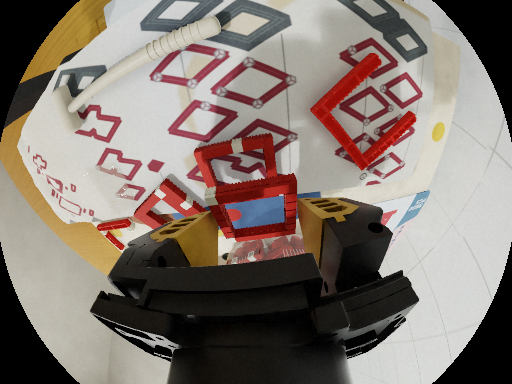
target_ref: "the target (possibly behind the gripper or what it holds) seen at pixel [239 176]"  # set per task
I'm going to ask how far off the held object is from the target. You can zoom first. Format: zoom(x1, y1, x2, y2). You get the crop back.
zoom(110, 70, 300, 260)
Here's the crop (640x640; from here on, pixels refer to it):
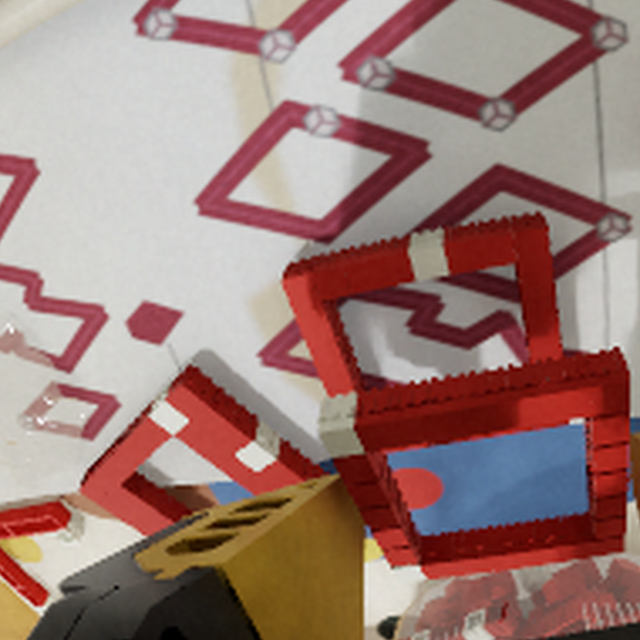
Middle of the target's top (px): [436, 358]
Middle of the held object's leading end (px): [491, 472]
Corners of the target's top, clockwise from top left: [276, 280], [547, 226], [571, 425], [355, 459]
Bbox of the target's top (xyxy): [276, 226, 571, 459]
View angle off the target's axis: 37°
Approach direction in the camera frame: [-0.05, -0.66, 0.75]
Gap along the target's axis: 21.7 mm
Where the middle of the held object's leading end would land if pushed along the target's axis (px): [486, 405]
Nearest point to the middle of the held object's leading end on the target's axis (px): [434, 424]

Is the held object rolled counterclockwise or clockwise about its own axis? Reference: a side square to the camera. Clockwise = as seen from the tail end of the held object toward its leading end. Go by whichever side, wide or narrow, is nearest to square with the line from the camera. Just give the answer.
Counterclockwise

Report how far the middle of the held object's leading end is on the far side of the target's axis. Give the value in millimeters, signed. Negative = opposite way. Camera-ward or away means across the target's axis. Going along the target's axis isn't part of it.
14.3

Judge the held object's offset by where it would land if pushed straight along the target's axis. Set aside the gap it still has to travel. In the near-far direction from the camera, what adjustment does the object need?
Move it nearer the camera.

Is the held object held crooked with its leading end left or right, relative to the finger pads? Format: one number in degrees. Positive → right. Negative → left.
1

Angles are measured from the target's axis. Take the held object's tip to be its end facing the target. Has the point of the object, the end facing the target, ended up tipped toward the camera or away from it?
Toward the camera

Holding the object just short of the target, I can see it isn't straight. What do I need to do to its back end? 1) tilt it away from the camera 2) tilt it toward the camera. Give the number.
2
